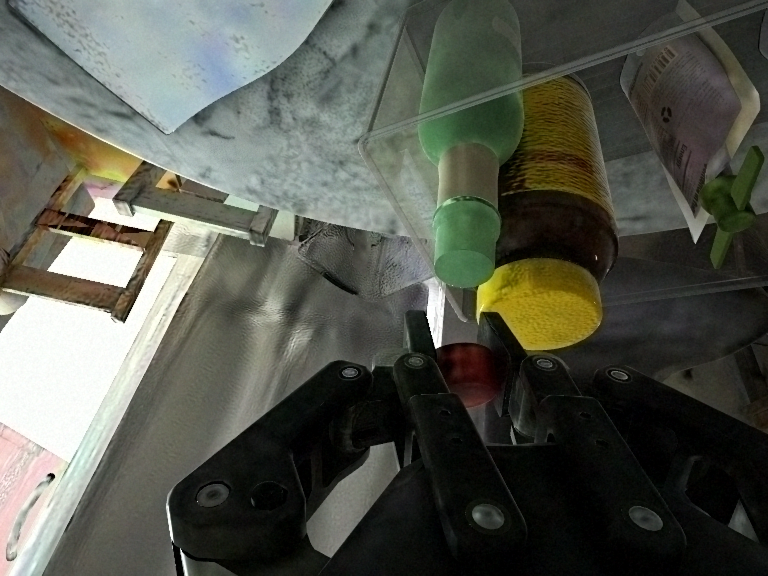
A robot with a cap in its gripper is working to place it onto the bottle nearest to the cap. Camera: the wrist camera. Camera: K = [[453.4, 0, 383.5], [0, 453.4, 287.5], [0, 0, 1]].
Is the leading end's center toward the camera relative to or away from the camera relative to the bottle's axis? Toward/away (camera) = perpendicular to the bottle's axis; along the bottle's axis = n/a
away

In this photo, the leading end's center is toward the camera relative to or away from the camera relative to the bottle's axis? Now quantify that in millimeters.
11.8 mm away

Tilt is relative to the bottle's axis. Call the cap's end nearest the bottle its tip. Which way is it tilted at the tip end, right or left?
left

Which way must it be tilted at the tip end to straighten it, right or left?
right

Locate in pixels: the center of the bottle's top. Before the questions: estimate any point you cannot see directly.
(463, 269)

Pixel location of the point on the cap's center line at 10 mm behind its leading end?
(461, 386)

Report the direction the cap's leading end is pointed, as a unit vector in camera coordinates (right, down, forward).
[-0.03, -0.80, 0.60]

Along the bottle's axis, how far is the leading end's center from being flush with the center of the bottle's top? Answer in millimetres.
29.9 mm

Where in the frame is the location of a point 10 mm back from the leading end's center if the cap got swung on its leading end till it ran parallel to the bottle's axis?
(455, 386)

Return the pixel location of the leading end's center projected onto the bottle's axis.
(460, 341)

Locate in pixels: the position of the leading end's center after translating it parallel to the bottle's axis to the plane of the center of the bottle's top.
(461, 289)
